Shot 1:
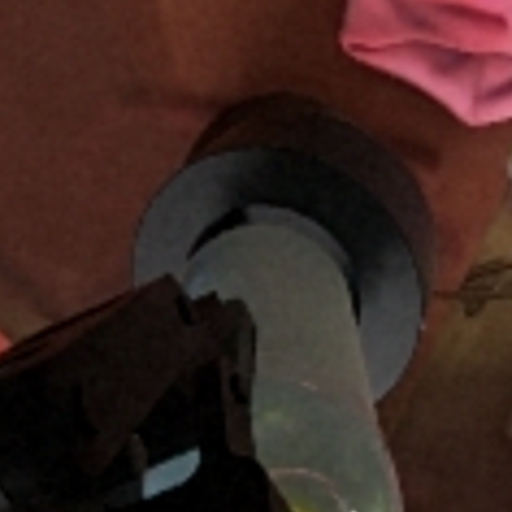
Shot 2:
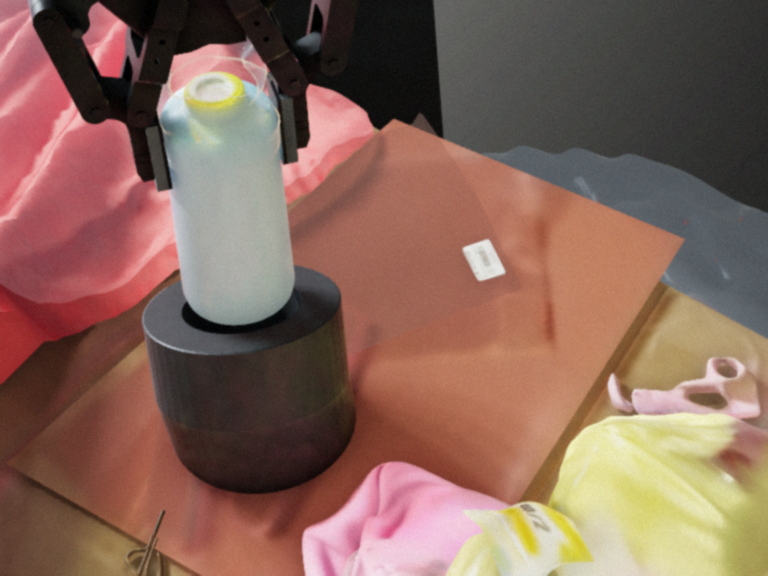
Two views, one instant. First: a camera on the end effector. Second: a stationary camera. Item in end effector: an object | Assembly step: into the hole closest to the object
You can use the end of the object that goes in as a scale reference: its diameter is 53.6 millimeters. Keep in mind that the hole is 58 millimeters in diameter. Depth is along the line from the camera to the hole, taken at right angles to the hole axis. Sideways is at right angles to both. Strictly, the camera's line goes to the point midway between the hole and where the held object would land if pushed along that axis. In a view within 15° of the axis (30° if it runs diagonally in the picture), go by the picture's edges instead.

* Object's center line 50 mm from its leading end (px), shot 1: (261, 382)
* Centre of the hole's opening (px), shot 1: (269, 292)
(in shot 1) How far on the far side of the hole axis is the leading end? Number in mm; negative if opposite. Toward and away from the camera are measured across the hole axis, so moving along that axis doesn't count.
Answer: 0
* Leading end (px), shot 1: (261, 305)
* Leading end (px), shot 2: (239, 288)
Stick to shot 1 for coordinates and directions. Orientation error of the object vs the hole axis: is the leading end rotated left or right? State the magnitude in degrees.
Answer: Left, 12 degrees
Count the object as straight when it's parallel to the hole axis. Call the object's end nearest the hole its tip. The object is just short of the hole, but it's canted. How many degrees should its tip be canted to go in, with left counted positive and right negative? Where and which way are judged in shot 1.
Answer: -12°
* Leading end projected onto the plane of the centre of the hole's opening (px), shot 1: (269, 292)
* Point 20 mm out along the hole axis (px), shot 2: (236, 268)
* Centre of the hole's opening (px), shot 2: (241, 305)
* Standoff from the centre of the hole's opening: 9 mm
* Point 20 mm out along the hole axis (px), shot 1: (250, 323)
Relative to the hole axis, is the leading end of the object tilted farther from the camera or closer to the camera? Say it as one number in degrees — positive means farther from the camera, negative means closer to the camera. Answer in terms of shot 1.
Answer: 14
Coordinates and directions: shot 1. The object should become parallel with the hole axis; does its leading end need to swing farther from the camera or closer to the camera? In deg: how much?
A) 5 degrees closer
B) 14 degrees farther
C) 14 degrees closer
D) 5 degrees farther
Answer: C
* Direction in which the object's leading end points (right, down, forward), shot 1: [-0.01, -0.13, 0.99]
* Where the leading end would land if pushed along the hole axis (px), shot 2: (241, 305)
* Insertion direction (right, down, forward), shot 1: [0.29, -0.22, 0.93]
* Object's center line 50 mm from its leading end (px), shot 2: (229, 210)
